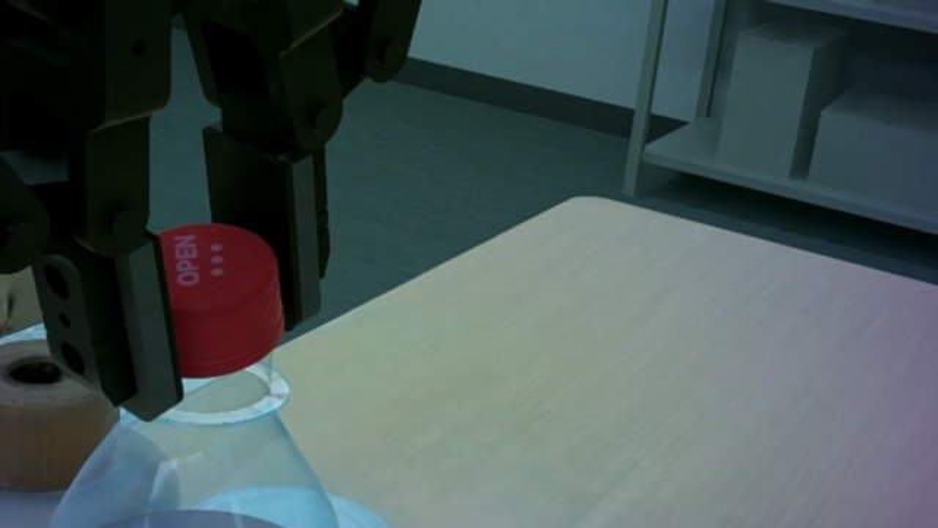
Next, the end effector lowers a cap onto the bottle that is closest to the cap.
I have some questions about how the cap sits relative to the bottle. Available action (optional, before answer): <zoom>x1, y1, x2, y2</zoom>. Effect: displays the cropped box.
<zoom>0, 130, 360, 490</zoom>
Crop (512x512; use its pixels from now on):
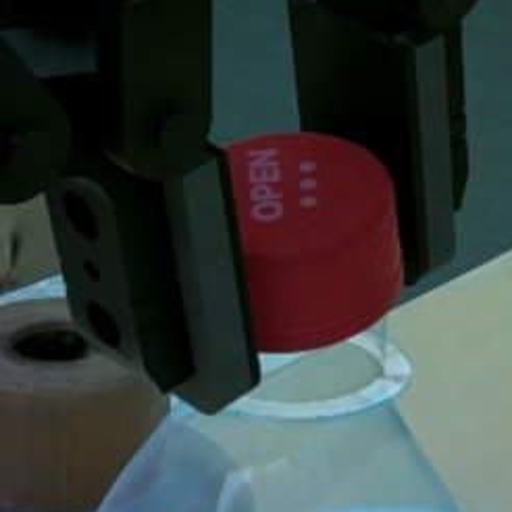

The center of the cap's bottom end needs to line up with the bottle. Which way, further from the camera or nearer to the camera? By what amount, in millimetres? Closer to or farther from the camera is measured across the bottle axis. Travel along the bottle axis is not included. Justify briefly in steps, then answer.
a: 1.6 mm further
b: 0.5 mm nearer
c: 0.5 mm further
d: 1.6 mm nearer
Lower end at [292, 283], bottle at [289, 359]
Gap along the axis ≈ 10.1 mm
Pushed straight on, it lands at [288, 353]
Its miss has a component of 5.5 px further from the camera
Scale that way ≈ 3.35 px/mm
Offset = 5.5 / 3.35 = 1.6 mm
Answer: d

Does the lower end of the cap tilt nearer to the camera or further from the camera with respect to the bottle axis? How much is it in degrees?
further, 13°

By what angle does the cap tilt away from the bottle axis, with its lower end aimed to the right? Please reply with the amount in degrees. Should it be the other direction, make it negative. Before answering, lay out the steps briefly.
Lower end at [292, 283]
10 mm back along its center line: [284, 221]
If it were straight, that would be at [295, 212]
The difference has a component of 10.3 px to the left
At about 7.93 px/mm, that's 10.3 / 7.93 = 1.3 mm
Its top leans asin(1.3 / 10) = 7° that way, so its lower end points to the right
Answer: 7
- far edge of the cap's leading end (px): [291, 218]
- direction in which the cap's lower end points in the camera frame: [-0.01, 0.82, 0.57]
